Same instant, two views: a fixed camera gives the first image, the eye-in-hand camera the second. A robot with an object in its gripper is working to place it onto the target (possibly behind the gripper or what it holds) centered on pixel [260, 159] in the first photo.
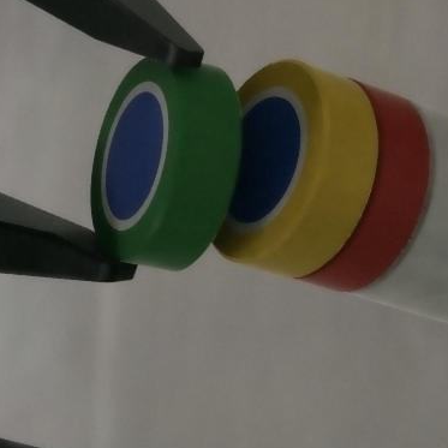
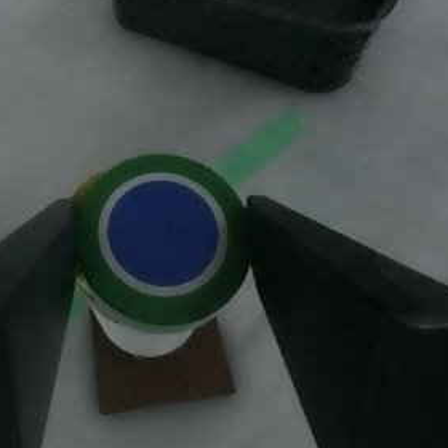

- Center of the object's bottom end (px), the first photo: (194, 169)
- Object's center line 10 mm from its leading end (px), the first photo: (148, 158)
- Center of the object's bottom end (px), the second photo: (159, 248)
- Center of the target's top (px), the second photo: (130, 223)
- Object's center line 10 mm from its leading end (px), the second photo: (161, 234)
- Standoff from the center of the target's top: 6.2 mm
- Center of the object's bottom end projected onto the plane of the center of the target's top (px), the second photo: (160, 257)
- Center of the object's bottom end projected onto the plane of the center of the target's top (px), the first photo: (220, 177)
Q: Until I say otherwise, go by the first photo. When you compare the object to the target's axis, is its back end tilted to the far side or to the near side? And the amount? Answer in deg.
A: Far side, 7°
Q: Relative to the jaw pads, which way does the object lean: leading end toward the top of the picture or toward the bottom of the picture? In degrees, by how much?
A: 0°
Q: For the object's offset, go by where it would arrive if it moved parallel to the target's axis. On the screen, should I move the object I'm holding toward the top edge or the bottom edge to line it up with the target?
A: top
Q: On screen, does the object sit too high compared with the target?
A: No
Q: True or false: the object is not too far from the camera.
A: False
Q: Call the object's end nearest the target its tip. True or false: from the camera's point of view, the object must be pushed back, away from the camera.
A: False
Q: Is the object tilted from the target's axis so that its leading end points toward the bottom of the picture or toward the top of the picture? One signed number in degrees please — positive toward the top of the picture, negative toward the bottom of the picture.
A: 5
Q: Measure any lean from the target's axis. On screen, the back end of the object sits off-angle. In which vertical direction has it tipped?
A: Down
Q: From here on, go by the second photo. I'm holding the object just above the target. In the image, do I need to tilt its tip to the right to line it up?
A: Yes
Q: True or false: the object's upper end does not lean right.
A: false
